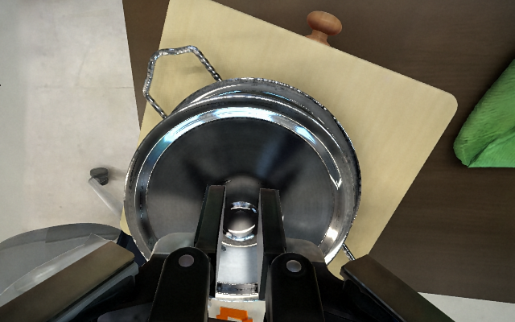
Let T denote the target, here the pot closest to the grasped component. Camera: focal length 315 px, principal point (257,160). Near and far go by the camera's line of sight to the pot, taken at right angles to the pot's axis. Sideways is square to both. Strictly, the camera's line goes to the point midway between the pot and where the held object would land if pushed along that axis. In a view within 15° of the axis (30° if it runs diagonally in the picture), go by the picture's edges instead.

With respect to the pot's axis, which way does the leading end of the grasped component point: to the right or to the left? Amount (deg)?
Left, 12°

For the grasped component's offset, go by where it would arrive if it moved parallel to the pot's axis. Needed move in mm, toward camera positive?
4.6 mm

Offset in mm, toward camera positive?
-4.6 mm
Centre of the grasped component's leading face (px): (241,208)
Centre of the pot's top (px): (250,187)
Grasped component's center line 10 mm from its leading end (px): (240,220)
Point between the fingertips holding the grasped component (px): (241,206)
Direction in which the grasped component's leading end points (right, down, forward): [-0.03, -0.34, 0.94]
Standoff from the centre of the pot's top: 12.2 mm
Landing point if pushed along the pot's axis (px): (247,196)
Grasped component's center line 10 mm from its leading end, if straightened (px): (235,219)
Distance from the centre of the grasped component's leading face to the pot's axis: 4.7 mm
